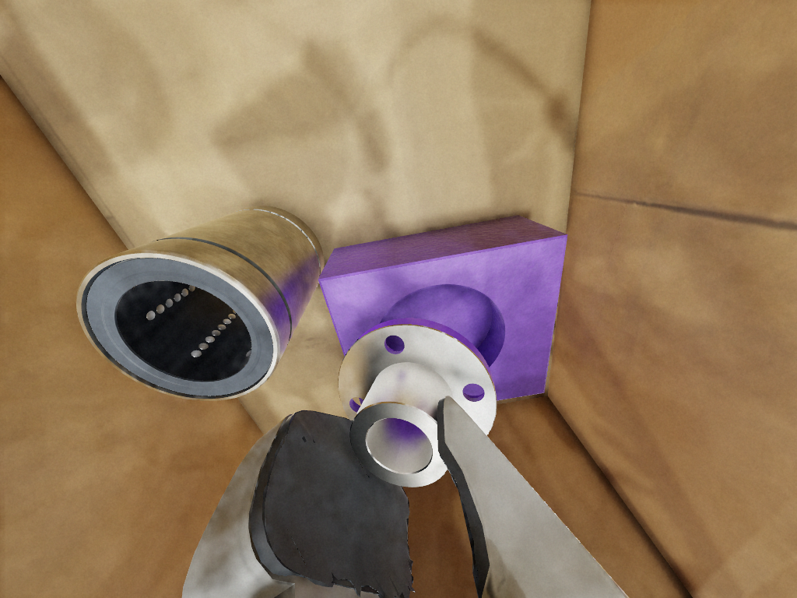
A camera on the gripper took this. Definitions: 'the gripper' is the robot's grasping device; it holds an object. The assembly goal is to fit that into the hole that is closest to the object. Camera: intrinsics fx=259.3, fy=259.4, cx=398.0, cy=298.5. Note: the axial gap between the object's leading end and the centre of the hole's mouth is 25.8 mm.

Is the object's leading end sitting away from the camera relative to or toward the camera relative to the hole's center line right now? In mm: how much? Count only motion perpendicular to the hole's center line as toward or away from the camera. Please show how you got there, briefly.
Leading end at (414, 388), hole at (440, 343)
Gap along the axis ≈ 25.8 mm
Pushed straight in, it lands at (408, 344)
Its miss has a component of 6.5 px toward the camera
Scale that way ≈ 1.75 px/mm
Offset = 6.5 / 1.75 = 3.7 mm
=> toward, 3.7 mm
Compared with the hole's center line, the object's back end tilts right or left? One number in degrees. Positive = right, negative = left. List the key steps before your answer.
Leading end at (414, 388)
20 mm back along its center line: (403, 429)
If it were straight, that would be at (422, 440)
The difference has a component of 15.9 px left
At about 3.38 px/mm, that's 15.9 / 3.38 = 4.7 mm
Its back end leans asin(4.7 / 20) = 14° that way, so its leading end points right
=> -14
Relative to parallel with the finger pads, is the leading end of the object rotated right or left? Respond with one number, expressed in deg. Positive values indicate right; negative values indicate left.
-1
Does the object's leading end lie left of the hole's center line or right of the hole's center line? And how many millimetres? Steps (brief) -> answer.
Leading end at (414, 388), hole at (440, 343)
Gap along the axis ≈ 25.8 mm
Pushed straight in, it lands at (408, 344)
Its miss has a component of 31.4 px left
Scale that way ≈ 2.21 px/mm
Offset = 31.4 / 2.21 = 14.2 mm
=> left, 14.2 mm
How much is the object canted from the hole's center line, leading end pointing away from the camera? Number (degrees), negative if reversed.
15
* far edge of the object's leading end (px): (426, 449)
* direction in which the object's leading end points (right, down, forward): [0.23, -0.28, 0.93]
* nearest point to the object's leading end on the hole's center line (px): (454, 387)
